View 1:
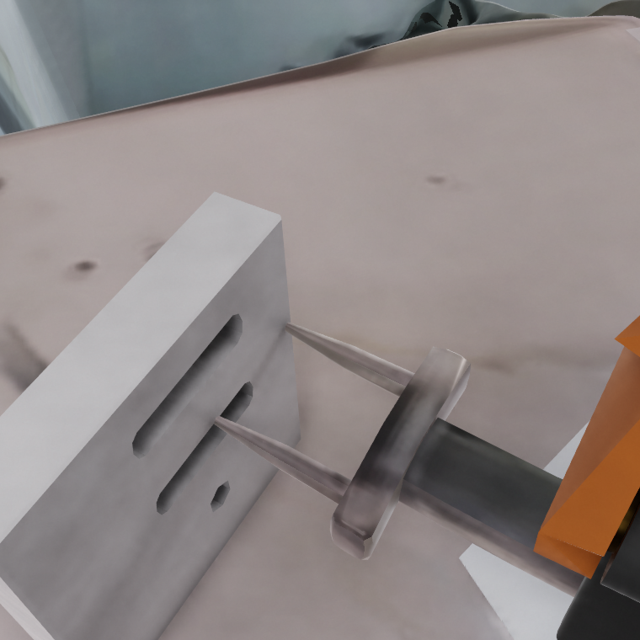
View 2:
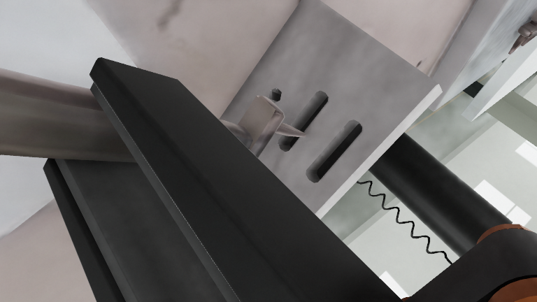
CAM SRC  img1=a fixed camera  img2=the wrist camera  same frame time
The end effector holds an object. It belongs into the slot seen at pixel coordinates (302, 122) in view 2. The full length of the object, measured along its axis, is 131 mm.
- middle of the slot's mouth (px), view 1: (207, 445)
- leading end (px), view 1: (252, 371)
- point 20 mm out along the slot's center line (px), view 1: (302, 495)
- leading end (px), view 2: (287, 156)
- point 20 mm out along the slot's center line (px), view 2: (277, 115)
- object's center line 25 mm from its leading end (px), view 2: (249, 151)
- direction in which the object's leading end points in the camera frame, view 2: [0.59, 0.10, 0.80]
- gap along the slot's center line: 0.3 mm
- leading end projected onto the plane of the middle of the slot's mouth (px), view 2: (287, 157)
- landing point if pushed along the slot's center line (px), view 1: (250, 370)
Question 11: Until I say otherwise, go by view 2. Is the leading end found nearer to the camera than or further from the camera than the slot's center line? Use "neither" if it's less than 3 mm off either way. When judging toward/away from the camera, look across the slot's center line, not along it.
further
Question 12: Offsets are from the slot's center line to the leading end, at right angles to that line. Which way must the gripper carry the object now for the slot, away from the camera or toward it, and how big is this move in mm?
Toward the camera, 4.4 mm.
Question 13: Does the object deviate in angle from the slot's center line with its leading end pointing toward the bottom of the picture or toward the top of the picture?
down
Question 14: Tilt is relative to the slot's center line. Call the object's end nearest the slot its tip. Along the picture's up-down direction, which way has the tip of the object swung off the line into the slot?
Downward
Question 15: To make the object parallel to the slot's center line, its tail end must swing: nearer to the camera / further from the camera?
nearer
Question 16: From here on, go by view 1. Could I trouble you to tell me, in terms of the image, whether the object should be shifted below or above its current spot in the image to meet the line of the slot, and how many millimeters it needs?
Below, 15.8 mm
